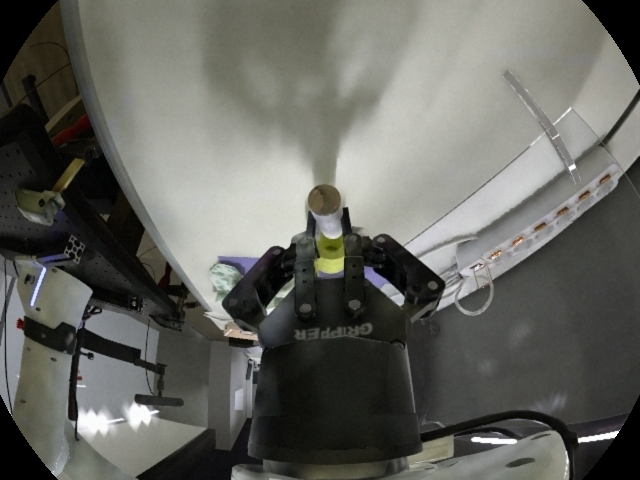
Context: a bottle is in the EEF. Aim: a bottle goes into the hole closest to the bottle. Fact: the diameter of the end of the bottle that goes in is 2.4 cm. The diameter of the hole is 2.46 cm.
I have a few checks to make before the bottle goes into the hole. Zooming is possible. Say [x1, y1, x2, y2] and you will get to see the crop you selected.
[230, 130, 390, 290]
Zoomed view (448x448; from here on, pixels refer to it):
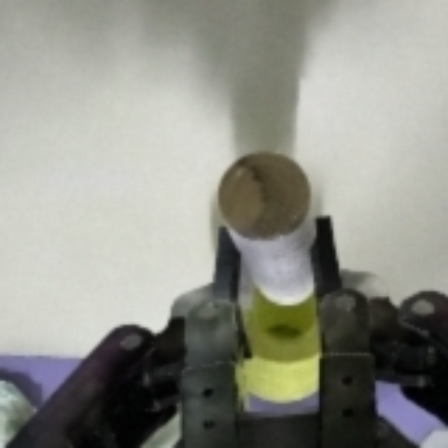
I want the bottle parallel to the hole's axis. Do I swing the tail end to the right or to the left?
Right
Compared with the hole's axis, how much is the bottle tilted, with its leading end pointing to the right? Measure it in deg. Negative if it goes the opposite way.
5
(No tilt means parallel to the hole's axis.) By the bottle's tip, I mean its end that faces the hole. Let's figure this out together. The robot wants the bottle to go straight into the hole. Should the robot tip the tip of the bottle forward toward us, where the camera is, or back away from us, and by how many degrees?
Forward toward us, 18 degrees.
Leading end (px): [287, 277]
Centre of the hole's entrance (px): [284, 311]
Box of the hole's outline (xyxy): [252, 284, 316, 339]
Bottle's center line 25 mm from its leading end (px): [281, 254]
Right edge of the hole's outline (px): [317, 313]
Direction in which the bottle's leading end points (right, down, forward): [0.13, 0.24, 0.96]
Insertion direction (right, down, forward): [0.01, 0.52, 0.85]
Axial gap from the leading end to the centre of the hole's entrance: 22.6 mm
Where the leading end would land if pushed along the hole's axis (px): [285, 310]
